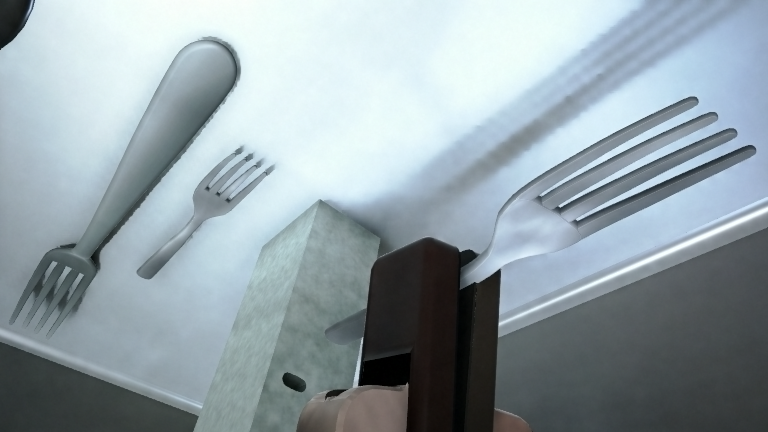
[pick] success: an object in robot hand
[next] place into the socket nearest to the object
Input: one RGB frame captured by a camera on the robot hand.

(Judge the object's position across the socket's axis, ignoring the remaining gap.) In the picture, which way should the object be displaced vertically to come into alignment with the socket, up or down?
Down

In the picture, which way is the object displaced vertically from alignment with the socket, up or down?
Up

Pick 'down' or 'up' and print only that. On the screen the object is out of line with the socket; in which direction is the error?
up

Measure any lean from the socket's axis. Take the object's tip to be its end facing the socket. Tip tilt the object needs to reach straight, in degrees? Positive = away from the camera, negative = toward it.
-10°
